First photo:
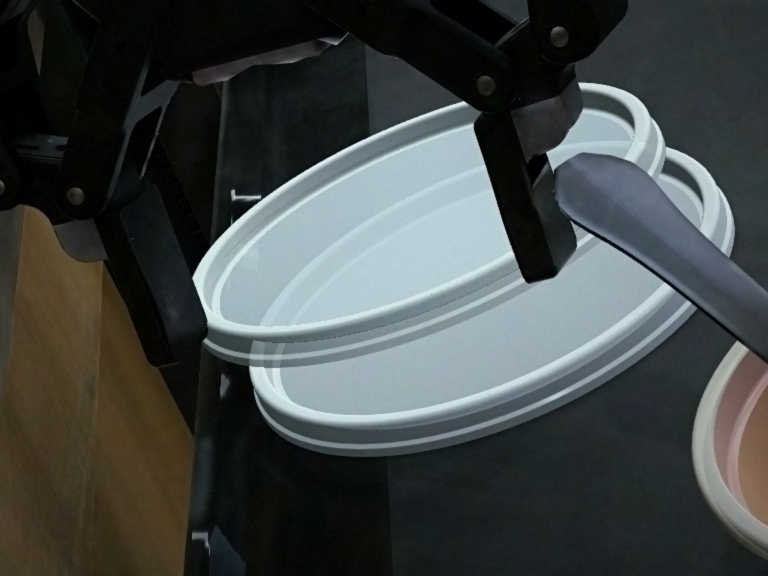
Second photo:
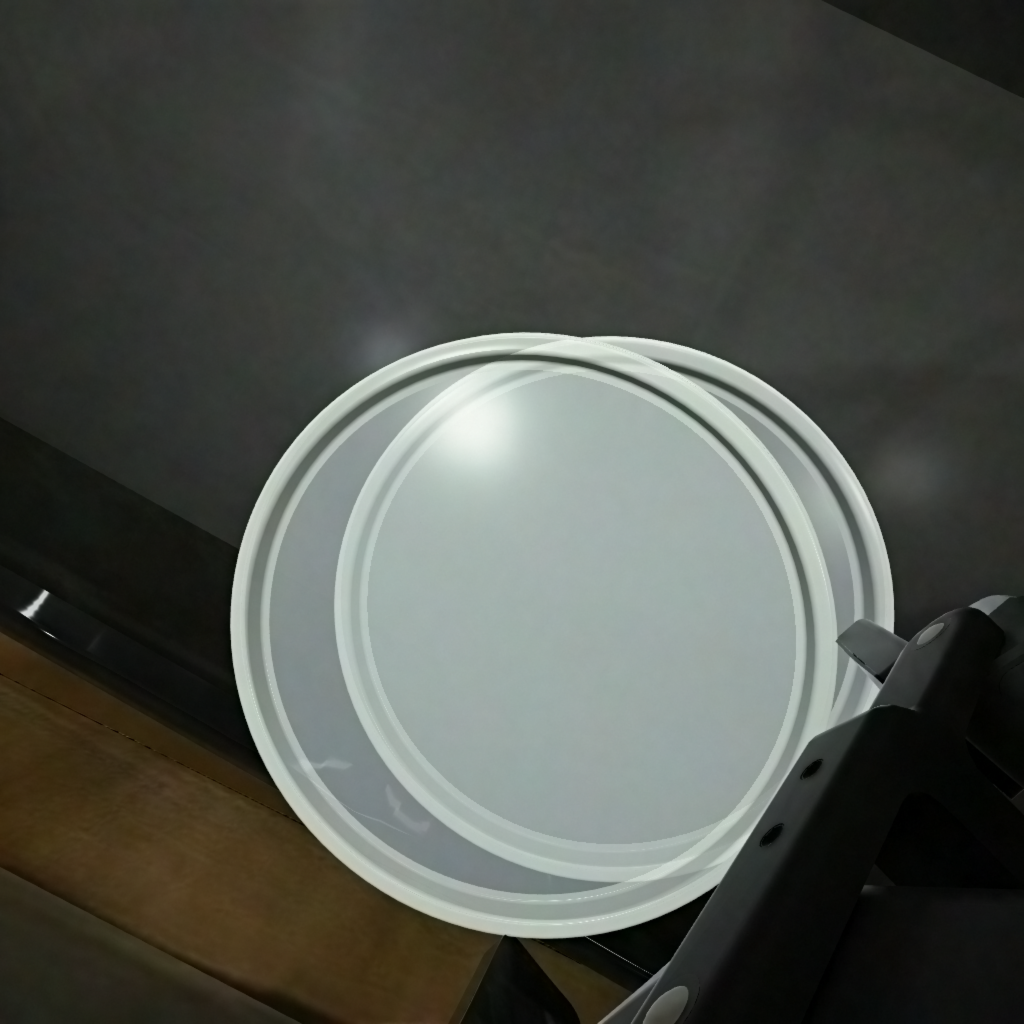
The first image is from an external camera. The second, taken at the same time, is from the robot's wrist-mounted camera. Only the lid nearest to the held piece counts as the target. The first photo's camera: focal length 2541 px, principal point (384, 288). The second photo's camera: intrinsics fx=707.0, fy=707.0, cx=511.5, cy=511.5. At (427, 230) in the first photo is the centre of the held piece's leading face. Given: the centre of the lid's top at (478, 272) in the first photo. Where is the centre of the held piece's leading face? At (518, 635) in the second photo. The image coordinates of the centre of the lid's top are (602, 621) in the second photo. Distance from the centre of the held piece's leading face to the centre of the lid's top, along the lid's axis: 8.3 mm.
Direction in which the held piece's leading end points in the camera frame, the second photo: [0.17, -0.07, 0.98]
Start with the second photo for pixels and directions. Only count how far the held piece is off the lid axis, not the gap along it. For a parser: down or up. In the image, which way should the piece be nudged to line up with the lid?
up
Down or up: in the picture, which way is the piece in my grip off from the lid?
down
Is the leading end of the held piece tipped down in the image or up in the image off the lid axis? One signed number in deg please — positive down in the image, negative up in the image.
2
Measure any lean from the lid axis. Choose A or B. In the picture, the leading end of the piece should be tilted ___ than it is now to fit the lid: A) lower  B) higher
B
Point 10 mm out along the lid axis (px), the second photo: (602, 634)
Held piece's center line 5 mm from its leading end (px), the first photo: (419, 212)
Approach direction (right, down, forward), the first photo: [0.38, 0.82, 0.42]
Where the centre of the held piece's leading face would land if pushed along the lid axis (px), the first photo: (440, 259)
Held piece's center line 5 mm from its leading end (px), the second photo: (514, 641)
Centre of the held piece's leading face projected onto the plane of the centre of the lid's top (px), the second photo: (522, 624)
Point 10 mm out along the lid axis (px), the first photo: (462, 237)
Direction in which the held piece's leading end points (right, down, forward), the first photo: [0.38, 0.85, 0.37]
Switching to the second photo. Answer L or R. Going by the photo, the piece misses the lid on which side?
L
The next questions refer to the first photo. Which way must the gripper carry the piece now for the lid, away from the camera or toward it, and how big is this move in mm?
Toward the camera, 15.5 mm.
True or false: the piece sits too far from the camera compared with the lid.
True
